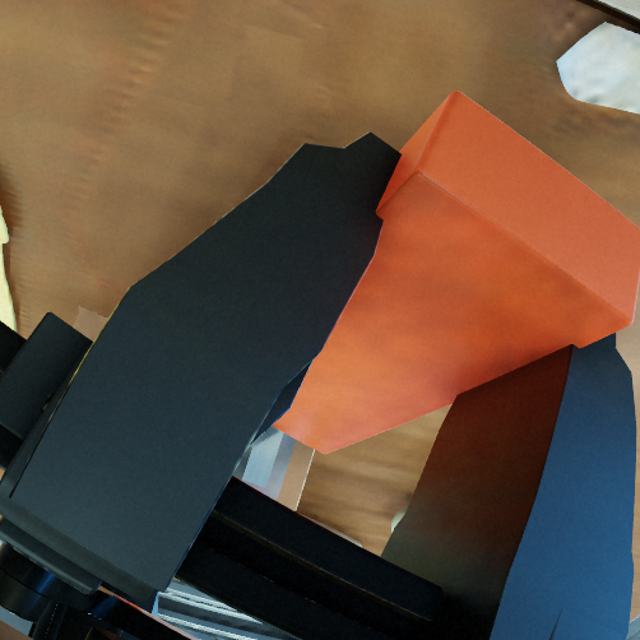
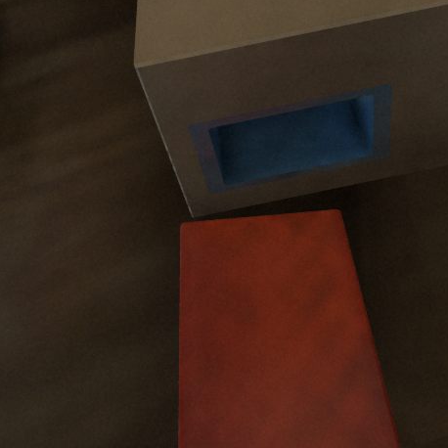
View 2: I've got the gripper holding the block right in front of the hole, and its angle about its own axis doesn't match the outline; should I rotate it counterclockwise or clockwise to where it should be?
Rotate it 7.3° counterclockwise.
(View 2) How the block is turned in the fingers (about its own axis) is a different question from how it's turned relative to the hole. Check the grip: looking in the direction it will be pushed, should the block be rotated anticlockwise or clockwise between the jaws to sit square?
It should be rotated clockwise between the jaws.
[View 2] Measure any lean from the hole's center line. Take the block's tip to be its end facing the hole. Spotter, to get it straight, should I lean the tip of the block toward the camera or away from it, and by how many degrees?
Away from the camera, 2.6°
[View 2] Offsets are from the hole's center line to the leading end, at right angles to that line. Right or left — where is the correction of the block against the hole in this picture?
Right
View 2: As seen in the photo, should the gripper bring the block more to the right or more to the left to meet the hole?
It should bring it more to the right.
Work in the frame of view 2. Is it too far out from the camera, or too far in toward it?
Too far out from the camera, 10 mm.
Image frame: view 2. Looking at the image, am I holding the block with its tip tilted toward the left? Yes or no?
No
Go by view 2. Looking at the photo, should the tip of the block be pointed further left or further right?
It should be pointed further left.
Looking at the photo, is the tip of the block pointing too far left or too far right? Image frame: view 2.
It's pointing too far right.
